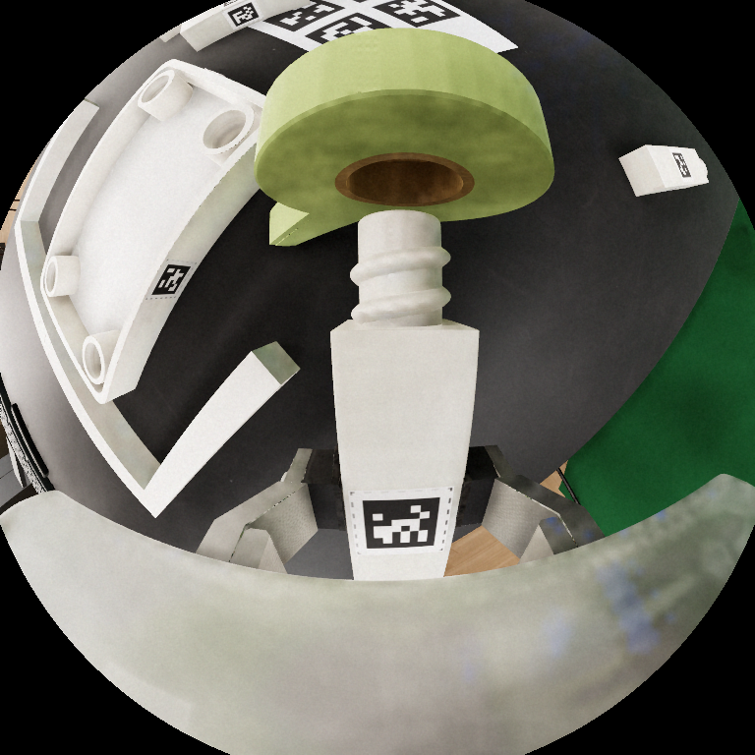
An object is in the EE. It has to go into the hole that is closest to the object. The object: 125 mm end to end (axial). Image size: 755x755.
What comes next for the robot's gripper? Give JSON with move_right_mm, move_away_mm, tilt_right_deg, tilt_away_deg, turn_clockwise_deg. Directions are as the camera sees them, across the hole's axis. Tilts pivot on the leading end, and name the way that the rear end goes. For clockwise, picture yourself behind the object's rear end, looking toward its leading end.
{"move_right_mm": 1.5, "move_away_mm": -0.2, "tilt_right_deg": -1, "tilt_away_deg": -1, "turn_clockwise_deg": 0}
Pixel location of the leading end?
(399, 220)
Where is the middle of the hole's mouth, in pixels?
(404, 185)
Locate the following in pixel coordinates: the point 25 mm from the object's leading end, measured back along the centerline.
(400, 319)
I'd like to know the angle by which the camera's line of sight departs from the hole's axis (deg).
66
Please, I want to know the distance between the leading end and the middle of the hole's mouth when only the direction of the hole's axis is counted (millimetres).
9.9
